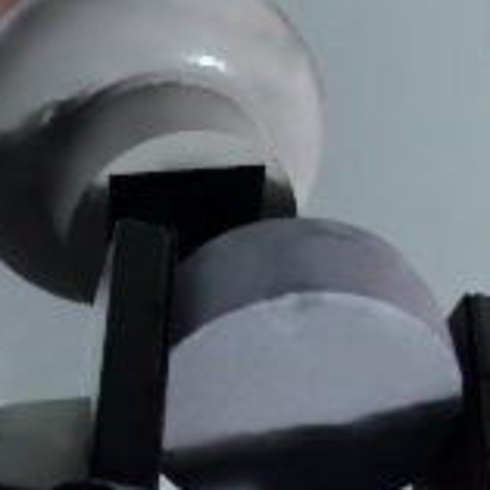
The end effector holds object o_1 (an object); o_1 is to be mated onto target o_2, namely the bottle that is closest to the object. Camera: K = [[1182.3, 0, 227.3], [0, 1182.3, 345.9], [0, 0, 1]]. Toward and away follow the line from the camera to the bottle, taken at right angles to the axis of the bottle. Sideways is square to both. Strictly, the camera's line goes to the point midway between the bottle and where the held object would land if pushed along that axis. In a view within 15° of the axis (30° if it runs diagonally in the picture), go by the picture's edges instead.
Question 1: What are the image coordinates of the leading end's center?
(290, 329)
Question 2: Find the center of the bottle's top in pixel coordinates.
(184, 237)
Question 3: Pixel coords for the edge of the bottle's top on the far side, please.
(225, 319)
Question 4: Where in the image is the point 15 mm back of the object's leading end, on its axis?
(301, 411)
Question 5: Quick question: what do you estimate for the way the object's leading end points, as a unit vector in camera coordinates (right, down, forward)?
[-0.05, -0.67, 0.74]
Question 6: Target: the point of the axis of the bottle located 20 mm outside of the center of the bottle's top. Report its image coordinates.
(223, 326)
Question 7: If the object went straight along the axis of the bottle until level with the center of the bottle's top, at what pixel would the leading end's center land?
(259, 269)
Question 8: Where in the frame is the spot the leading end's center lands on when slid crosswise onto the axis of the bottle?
(211, 298)
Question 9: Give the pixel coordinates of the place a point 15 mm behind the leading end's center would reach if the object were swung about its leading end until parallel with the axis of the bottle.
(327, 403)
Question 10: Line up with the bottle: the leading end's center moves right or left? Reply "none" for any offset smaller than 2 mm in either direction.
Left
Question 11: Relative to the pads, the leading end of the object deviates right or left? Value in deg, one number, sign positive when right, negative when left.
-2
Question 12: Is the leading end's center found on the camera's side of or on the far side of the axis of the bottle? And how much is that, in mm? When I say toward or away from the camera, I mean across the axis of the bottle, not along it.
Far side, 10.4 mm
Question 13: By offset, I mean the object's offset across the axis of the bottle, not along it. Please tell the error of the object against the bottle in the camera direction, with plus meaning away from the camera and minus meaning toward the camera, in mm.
+10.4 mm
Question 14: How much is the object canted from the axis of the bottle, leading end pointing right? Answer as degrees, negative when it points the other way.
13
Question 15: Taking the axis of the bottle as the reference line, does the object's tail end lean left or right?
Left
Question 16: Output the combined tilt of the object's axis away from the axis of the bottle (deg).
13 deg
